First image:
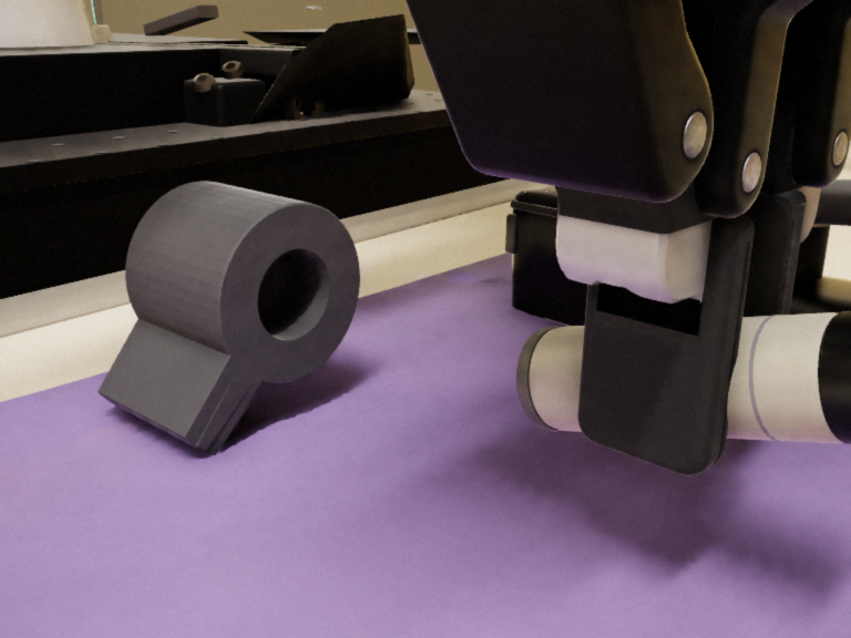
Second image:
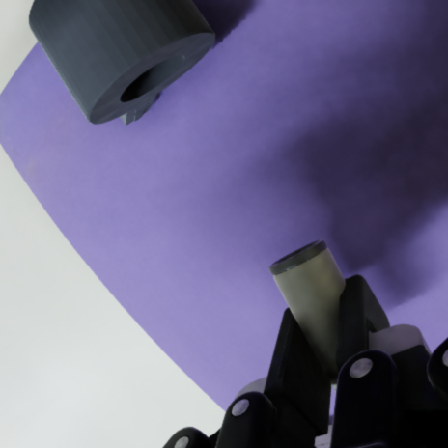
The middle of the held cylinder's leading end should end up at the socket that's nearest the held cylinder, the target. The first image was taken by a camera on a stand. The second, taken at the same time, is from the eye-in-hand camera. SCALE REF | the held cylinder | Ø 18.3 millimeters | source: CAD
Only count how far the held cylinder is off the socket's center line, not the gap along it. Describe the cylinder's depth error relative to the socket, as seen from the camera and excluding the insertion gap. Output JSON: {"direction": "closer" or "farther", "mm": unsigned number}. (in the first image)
{"direction": "farther", "mm": 5}
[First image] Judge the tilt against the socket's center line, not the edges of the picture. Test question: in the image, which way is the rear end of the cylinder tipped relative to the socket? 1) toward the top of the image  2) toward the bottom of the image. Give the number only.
1
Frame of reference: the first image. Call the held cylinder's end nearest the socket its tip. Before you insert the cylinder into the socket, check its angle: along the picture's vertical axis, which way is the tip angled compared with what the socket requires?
Down
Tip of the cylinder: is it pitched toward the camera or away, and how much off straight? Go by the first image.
Away, 8°
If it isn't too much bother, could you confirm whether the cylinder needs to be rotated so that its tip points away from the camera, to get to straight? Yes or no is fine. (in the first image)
No
